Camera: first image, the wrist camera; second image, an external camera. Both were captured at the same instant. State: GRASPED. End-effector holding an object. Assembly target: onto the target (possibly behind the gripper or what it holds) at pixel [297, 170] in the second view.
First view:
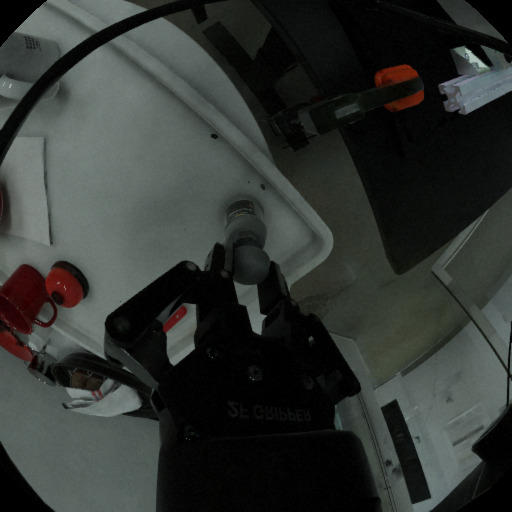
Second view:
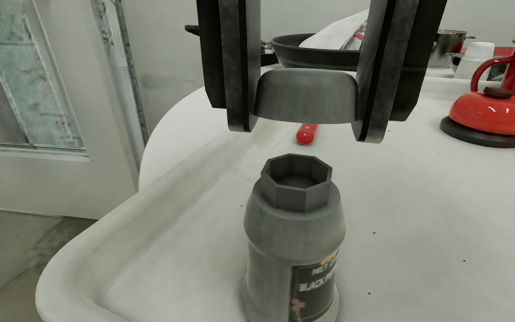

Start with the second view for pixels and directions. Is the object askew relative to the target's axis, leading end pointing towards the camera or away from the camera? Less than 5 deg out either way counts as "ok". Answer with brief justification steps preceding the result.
If it were straight, the object would be seen about 70° from end-on
It's seen about 83° from end-on
Its tail end leans 83 - 70 = 13° away from the camera, so its leading end points towards the camera
Final answer: Towards
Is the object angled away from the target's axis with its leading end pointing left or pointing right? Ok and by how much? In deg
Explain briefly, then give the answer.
Leading end at (303, 115)
10 mm back along its center line: (306, 81)
If it were straight, that would be at (306, 81)
The difference has a component of 0.6 px right
At about 3.51 px/mm, that's 0.6 / 3.51 = 0.2 mm
Its tail end leans asin(0.2 / 10) = 1° that way, so its leading end points left
Final answer: 1 deg left
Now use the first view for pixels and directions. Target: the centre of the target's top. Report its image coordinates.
(247, 248)
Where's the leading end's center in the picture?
(248, 261)
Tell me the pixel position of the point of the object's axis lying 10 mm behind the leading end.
(247, 272)
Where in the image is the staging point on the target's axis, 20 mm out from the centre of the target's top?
(248, 263)
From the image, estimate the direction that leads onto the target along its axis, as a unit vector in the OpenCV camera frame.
[-0.09, -0.56, 0.82]
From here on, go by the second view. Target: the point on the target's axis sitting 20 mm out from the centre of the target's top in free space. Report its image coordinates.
(300, 114)
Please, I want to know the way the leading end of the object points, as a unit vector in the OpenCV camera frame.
[-0.04, 0.96, 0.29]
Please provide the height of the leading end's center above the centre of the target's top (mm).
20.4
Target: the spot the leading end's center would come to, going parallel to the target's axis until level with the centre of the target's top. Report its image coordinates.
(299, 172)
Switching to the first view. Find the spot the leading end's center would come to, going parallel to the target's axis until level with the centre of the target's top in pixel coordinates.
(246, 246)
